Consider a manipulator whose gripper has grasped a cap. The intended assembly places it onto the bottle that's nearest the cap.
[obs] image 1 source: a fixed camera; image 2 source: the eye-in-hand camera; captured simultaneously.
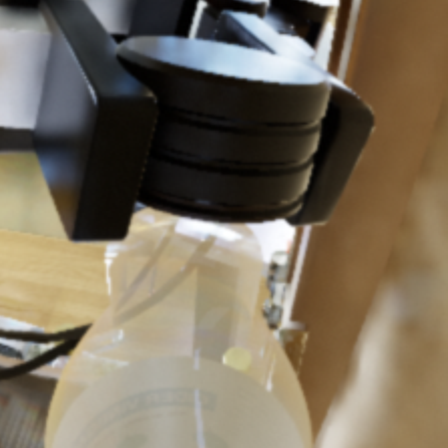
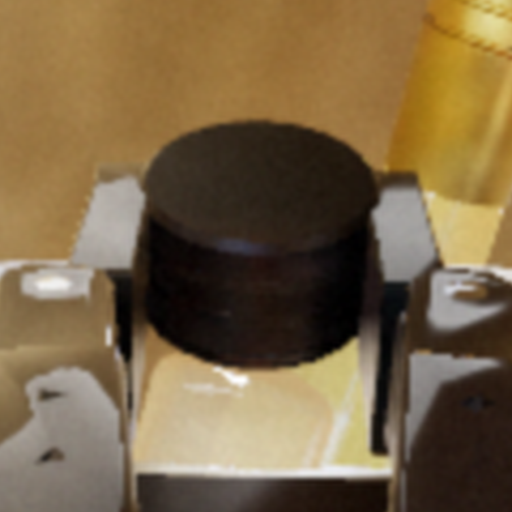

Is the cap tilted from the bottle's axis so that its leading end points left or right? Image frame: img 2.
right
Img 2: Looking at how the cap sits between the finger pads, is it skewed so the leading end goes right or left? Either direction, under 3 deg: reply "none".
none
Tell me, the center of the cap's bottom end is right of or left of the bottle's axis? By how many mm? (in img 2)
left, 2.3 mm
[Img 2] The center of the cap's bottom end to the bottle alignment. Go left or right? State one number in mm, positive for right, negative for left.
2.3
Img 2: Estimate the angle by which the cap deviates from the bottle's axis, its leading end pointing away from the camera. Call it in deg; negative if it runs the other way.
15
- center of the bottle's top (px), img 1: (184, 253)
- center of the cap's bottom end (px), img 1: (202, 179)
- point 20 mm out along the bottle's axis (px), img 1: (189, 151)
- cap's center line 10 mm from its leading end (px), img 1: (214, 113)
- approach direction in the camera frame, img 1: [-0.08, 0.72, 0.69]
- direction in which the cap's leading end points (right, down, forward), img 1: [-0.18, 0.89, 0.43]
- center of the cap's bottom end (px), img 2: (256, 297)
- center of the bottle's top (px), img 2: (244, 396)
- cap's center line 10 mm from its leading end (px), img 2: (258, 232)
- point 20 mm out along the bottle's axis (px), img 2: (285, 261)
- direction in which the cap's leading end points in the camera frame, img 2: [0.00, 0.84, 0.54]
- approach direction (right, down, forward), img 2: [-0.25, 0.91, 0.32]
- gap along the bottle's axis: 14.3 mm
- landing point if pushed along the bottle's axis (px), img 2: (227, 392)
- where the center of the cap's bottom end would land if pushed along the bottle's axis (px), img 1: (198, 249)
